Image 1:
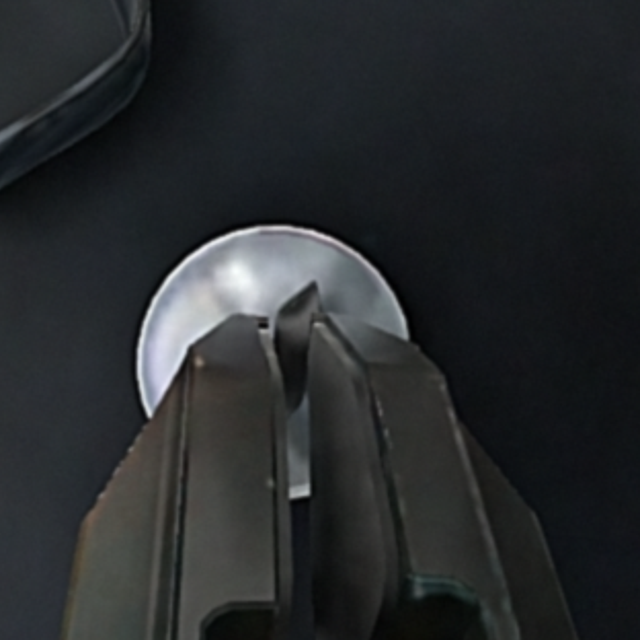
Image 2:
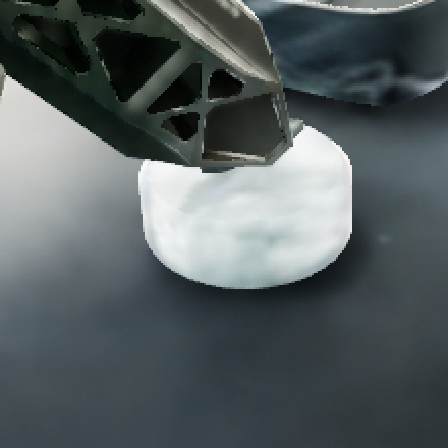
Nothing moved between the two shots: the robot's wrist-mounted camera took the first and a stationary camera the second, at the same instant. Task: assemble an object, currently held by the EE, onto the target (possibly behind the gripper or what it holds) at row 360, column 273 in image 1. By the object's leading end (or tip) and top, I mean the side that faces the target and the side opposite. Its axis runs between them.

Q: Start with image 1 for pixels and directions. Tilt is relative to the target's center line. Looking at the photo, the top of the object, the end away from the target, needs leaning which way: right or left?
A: left
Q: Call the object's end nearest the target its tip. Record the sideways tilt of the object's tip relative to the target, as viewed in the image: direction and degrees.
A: Left, 5°
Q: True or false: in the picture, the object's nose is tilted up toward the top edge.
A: True
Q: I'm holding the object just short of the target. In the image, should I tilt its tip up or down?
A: Down
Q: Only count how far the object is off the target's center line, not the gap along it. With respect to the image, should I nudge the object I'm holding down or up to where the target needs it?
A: down
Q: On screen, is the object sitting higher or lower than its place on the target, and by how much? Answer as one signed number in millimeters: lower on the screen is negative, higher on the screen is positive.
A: +0.6 mm
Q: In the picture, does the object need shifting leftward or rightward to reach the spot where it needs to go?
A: It needs shifting leftward.
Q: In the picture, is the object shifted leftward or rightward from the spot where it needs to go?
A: It's shifted rightward.
